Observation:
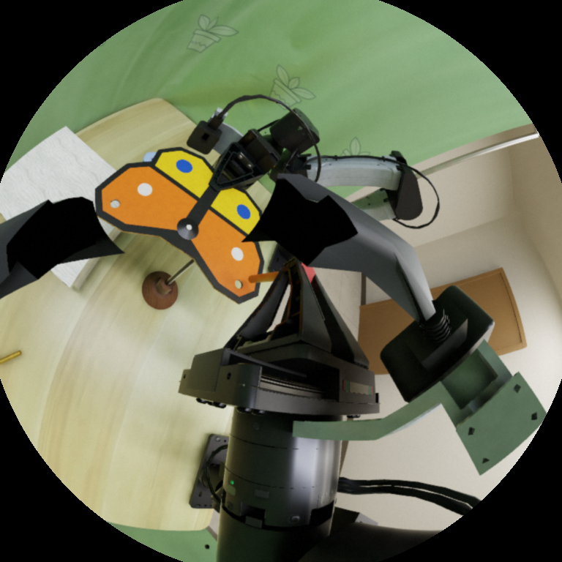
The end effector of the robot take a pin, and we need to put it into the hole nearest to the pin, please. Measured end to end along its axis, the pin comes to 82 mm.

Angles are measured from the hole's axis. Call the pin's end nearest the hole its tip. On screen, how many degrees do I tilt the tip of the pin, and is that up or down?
8°, down

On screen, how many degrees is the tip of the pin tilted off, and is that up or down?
8°, up

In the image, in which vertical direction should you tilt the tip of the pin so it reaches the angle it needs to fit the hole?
Down

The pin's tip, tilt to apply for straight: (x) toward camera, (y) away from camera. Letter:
x

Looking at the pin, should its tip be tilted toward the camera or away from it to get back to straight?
toward

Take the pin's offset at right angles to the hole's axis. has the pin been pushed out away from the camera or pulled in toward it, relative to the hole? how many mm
pushed out away from the camera, 4.3 mm

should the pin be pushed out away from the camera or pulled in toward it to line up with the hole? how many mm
pulled in toward the camera, 4.3 mm

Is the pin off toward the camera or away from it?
away
